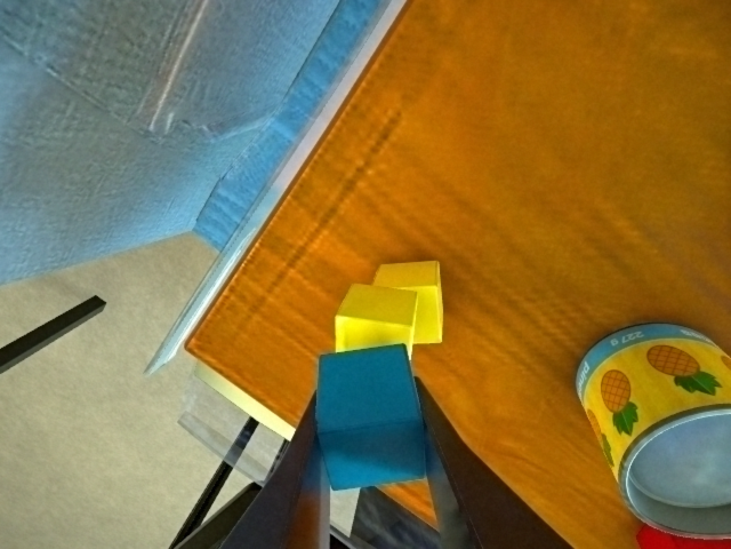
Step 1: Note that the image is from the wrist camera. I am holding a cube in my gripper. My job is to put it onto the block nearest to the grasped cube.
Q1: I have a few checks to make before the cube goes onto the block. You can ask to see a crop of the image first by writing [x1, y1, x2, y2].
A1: [240, 260, 470, 490]
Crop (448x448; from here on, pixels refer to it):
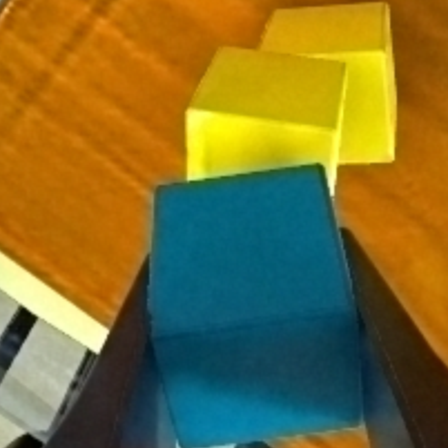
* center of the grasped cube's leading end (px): (248, 232)
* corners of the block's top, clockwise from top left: (184, 109), (339, 127), (327, 261), (185, 240)
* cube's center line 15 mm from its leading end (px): (255, 304)
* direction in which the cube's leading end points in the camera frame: [-0.07, -0.53, 0.84]

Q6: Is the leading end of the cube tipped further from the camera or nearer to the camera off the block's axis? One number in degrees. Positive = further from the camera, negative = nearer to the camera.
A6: -4.8

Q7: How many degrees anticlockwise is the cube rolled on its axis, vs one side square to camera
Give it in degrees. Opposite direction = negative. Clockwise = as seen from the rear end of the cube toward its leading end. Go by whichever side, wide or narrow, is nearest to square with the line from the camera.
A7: 3.0

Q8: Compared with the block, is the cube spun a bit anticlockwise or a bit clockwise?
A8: anticlockwise

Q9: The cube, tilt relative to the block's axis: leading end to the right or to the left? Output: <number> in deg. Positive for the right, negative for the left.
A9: -15.9

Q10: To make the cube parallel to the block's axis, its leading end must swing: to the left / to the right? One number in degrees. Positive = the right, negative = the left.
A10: 15.9
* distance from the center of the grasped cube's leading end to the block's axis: 0.7 mm
